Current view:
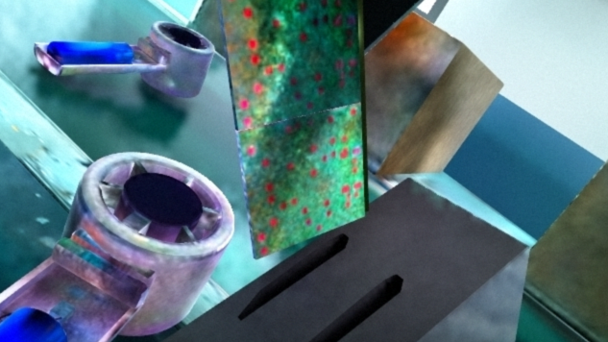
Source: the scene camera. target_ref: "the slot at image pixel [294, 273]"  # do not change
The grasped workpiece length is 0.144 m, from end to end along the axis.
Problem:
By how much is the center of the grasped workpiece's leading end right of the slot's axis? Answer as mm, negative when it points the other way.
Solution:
7.3

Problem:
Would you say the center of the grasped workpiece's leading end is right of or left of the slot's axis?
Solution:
Right

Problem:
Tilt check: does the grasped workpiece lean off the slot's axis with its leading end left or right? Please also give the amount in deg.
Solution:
Left, 9°

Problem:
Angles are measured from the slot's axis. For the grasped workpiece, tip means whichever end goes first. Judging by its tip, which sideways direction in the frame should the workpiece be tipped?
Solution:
Right

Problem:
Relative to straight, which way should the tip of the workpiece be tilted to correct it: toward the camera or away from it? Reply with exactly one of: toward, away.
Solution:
away

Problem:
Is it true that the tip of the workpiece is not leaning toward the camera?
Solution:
No
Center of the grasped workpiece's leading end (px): (314, 231)
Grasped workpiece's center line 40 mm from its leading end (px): (300, 56)
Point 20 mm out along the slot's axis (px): (277, 214)
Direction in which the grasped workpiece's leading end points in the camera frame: [0.05, 0.91, 0.41]
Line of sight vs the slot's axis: 43°
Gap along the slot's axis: 11.4 mm
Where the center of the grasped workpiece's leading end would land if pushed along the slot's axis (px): (322, 264)
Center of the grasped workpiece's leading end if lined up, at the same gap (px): (285, 241)
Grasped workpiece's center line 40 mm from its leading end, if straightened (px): (277, 76)
